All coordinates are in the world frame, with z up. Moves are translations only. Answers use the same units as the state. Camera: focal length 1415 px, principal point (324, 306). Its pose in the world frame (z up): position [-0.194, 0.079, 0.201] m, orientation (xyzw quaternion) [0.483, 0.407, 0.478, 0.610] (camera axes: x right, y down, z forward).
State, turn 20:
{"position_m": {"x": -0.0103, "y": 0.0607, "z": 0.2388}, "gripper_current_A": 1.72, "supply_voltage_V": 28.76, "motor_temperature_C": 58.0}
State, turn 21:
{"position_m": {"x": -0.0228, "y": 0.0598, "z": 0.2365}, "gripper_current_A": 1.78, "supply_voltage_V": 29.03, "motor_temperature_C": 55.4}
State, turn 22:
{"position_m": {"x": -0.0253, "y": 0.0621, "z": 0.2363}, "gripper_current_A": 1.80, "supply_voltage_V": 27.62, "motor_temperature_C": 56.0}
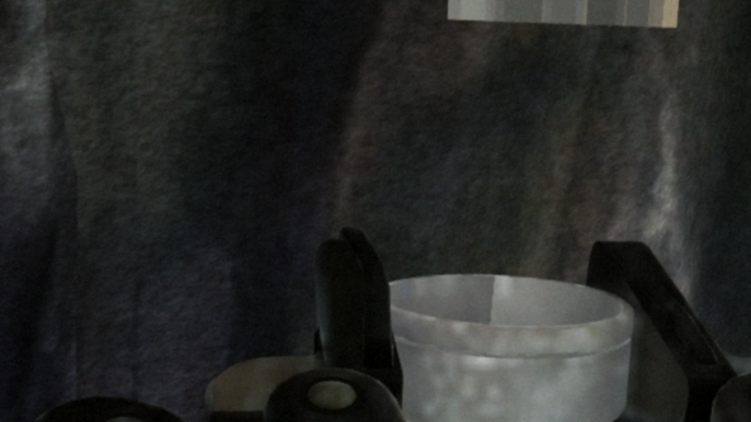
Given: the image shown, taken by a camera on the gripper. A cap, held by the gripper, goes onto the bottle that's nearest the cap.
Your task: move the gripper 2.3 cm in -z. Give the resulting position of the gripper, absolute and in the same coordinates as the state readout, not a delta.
{"x": -0.0253, "y": 0.0621, "z": 0.2133}
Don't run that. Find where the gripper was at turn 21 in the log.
{"x": -0.0228, "y": 0.0598, "z": 0.2365}
